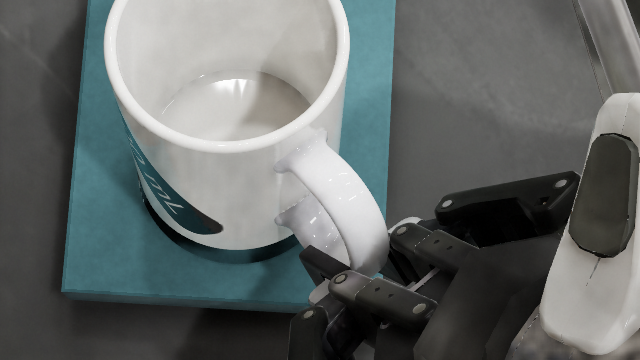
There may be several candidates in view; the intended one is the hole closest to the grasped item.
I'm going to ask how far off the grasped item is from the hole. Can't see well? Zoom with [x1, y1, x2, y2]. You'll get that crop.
[40, 0, 390, 350]
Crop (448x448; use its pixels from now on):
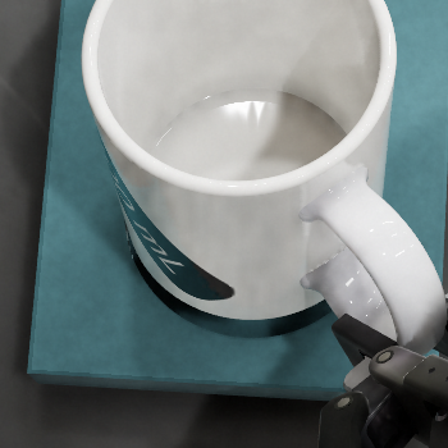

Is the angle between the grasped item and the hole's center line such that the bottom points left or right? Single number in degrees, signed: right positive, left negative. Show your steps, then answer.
Bottom at (253, 200)
50 mm back along its center line: (247, 136)
If it were straight, that would be at (253, 165)
The difference has a component of 6.4 px left
At about 3.29 px/mm, that's 6.4 / 3.29 = 1.9 mm
Its tail end leans asin(1.9 / 50) = 2° that way, so its bottom points right
Answer: 2

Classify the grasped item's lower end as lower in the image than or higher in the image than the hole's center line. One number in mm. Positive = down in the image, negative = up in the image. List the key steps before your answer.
Bottom at (253, 200), hole at (252, 212)
Gap along the axis ≈ 13.5 mm
Pushed straight in, it lands at (253, 209)
Its miss has a component of 2.6 px up in the image
Scale that way ≈ 2.89 px/mm
Offset = 2.6 / 2.89 = 0.9 mm
Answer: -0.9

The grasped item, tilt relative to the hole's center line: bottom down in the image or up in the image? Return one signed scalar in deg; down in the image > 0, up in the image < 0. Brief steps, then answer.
Bottom at (253, 200)
50 mm back along its center line: (247, 136)
If it were straight, that would be at (253, 165)
The difference has a component of 30.5 px up in the image
At about 3.19 px/mm, that's 30.5 / 3.19 = 9.6 mm
Its tail end leans asin(9.6 / 50) = 11° that way, so its bottom points down in the image
Answer: 11

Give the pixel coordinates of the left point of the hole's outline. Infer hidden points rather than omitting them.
(124, 210)

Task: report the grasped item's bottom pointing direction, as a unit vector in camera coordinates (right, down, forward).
[-0.02, 0.38, 0.92]

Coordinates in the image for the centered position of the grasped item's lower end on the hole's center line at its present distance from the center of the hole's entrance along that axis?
(252, 203)
